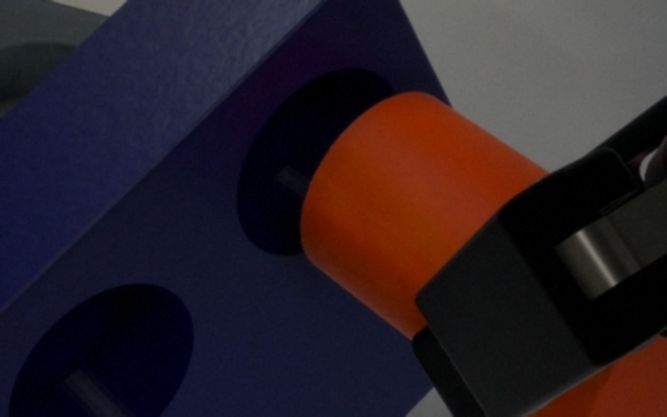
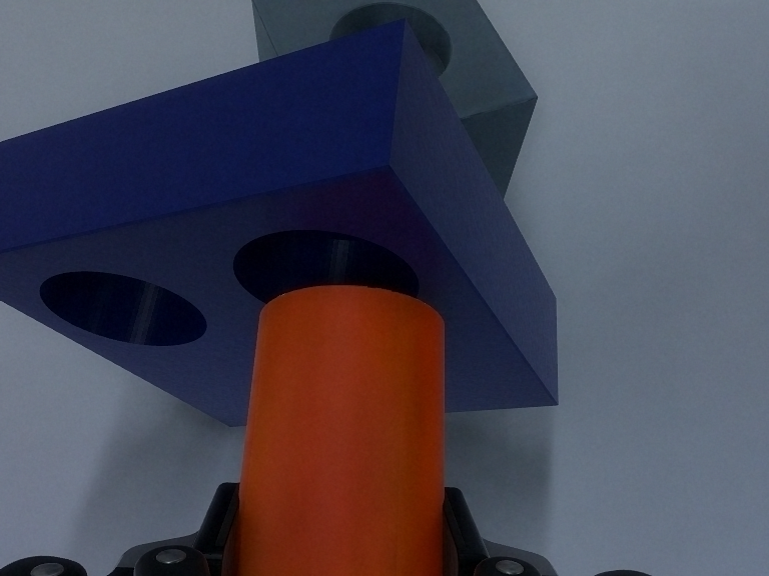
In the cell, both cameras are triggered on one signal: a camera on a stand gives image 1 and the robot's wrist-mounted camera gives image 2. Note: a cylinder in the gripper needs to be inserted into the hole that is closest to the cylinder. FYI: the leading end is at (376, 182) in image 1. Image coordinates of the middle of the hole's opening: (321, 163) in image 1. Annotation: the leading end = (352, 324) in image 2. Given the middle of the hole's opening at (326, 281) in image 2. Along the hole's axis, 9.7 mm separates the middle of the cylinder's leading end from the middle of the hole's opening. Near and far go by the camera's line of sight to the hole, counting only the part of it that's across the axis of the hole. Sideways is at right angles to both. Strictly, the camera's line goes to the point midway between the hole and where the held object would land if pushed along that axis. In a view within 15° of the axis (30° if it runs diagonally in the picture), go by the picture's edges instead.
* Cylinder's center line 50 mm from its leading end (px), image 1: (543, 302)
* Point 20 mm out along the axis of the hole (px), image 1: (380, 207)
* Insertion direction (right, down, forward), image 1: [-0.63, -0.48, 0.62]
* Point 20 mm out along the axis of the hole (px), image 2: (315, 354)
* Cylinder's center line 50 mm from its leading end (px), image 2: (339, 535)
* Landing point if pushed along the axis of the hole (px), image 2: (356, 289)
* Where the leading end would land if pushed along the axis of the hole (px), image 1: (348, 162)

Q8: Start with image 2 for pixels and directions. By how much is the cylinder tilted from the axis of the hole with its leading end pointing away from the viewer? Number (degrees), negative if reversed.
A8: -3

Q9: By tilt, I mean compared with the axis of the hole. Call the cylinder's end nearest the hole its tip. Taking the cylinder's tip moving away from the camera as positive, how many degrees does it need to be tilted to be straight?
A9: 3°

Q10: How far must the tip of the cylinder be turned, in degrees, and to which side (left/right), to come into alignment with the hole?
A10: 3 degrees, right

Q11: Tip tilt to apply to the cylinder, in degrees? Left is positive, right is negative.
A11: -3°

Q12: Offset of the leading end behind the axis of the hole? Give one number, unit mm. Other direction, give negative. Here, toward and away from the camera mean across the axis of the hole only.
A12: 2.3
